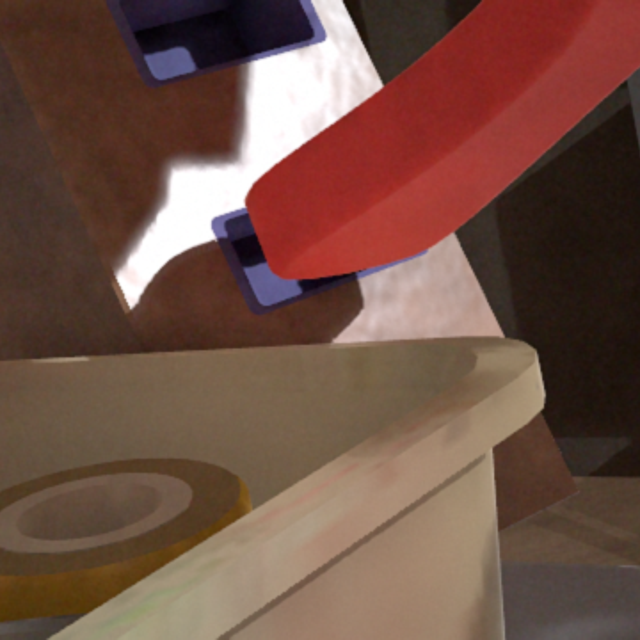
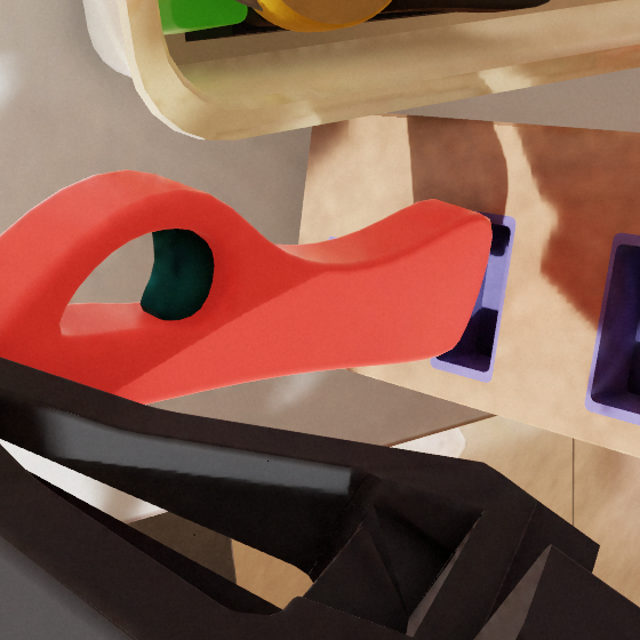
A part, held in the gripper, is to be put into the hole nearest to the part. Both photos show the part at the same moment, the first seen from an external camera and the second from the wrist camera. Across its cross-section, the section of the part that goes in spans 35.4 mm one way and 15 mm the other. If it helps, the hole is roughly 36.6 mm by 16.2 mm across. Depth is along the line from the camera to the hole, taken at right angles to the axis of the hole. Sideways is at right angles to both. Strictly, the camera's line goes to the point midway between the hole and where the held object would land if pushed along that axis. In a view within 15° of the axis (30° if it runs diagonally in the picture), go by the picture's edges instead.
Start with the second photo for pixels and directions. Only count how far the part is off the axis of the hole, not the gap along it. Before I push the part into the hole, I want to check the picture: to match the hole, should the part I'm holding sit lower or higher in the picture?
lower
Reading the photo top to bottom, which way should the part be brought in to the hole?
Toward the bottom
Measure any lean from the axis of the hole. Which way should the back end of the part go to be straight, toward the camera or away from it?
Away from the camera, by 5°.
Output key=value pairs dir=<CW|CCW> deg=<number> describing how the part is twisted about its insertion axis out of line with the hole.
dir=CW deg=8
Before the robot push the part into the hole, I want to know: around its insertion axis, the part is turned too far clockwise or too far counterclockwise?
Too far clockwise
